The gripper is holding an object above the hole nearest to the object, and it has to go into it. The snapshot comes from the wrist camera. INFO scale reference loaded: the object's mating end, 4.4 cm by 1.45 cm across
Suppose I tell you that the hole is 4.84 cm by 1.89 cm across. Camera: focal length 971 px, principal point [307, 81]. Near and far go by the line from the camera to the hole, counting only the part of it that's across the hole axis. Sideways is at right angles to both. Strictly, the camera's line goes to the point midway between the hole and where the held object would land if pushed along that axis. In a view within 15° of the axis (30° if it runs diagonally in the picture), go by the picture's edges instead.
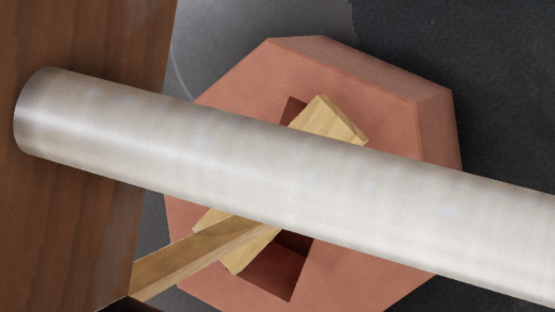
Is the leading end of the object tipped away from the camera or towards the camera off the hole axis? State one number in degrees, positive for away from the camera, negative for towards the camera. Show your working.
Leading end at [282, 183]
50 mm back along its center line: [186, 227]
If it were straight, that would be at [179, 228]
The difference has a component of 6.7 px towards the camera
At about 4.92 px/mm, that's 6.7 / 4.92 = 1.4 mm
Its back end leans asin(1.4 / 50) = 2° that way, so its leading end points away from the camera
=> +2

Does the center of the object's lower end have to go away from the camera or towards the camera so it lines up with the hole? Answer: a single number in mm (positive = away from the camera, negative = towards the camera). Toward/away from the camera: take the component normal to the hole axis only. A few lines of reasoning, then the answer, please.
Leading end at [282, 183], hole at [289, 200]
Gap along the axis ≈ 18.4 mm
Pushed straight in, it lands at [309, 171]
Its miss has a component of 30.7 px towards the camera
Scale that way ≈ 3.74 px/mm
Offset = 30.7 / 3.74 = 8.2 mm
=> +8.2

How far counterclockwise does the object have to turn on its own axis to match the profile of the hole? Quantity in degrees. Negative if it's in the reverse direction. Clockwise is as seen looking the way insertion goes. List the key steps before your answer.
Across its leading end, its midline runs from [260, 160] to [304, 206]
Matched to the hole, that would run from [254, 170] to [310, 196]
So it's rolled about 22° clockwise
=> +22
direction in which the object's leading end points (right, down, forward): [0.32, -0.06, 0.95]
